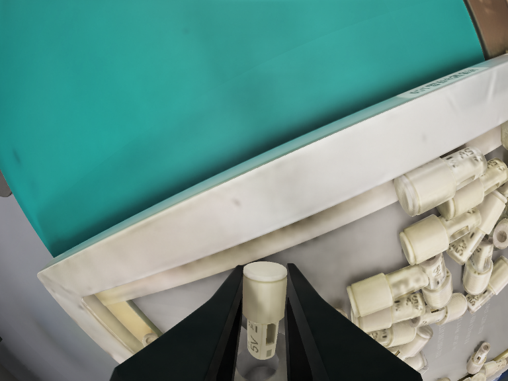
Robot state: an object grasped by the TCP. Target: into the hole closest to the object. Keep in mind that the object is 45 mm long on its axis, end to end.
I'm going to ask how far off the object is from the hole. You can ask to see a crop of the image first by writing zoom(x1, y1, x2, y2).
zoom(170, 181, 370, 381)
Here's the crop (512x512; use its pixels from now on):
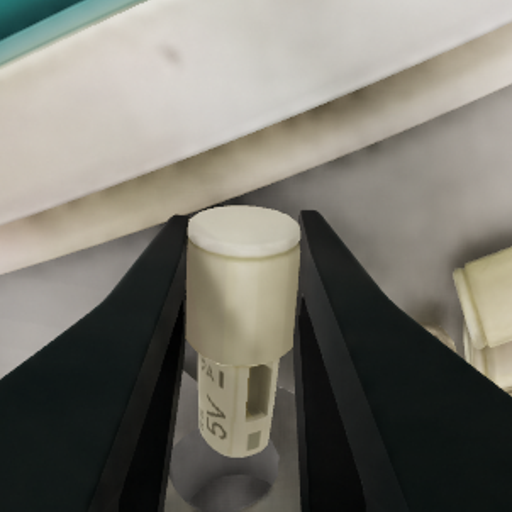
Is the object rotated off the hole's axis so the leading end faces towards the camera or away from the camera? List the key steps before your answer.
Leading end at (233, 435)
30 mm back along its center line: (240, 301)
If it were straight, that would be at (210, 334)
The difference has a component of 32.9 px away from the camera
At about 4.23 px/mm, that's 32.9 / 4.23 = 7.8 mm
Its back end leans asin(7.8 / 30) = 15° that way, so its leading end points towards the camera
Answer: Towards
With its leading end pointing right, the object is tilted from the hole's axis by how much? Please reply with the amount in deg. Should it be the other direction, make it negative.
-12
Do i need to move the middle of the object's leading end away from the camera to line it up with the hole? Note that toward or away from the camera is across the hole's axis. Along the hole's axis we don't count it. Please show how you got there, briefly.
Leading end at (233, 435), hole at (220, 466)
Gap along the axis ≈ 8.2 mm
Pushed straight in, it lands at (238, 457)
Its miss has a component of 5.2 px away from the camera
Scale that way ≈ 4.06 px/mm
Offset = 5.2 / 4.06 = 1.3 mm
Answer: No
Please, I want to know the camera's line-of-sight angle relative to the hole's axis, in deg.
32
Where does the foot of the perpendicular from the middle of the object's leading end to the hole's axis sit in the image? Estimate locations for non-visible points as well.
(215, 445)
